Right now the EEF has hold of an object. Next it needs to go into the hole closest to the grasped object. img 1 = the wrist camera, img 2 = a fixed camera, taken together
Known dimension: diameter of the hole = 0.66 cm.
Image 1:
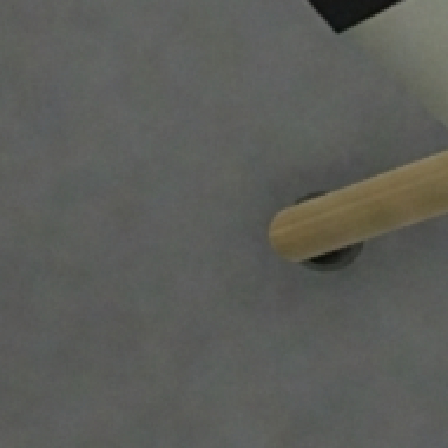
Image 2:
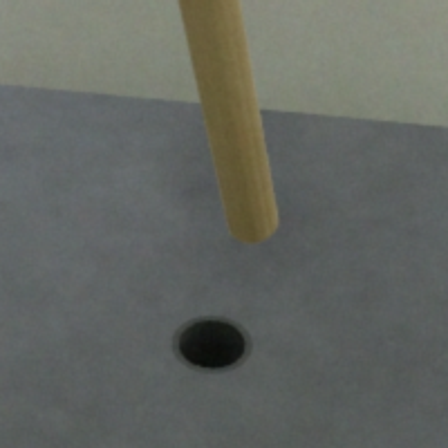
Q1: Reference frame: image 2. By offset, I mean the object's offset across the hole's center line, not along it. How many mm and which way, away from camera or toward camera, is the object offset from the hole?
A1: 6.5 mm away from the camera.
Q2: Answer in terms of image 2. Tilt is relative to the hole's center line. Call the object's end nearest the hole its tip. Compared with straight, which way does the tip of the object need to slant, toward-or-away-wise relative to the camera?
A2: Toward the camera
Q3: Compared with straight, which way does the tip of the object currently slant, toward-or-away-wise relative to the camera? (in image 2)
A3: Away from the camera
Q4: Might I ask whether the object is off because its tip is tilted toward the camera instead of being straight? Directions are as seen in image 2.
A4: No
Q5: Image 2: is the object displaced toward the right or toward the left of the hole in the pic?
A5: toward the right
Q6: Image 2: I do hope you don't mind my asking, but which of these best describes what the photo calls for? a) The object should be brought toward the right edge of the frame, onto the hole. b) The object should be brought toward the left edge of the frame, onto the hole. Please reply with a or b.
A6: b
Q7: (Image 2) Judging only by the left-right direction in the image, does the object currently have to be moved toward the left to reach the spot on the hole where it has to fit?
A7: Yes
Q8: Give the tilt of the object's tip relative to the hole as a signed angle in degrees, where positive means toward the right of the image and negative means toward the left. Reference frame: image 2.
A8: +10°
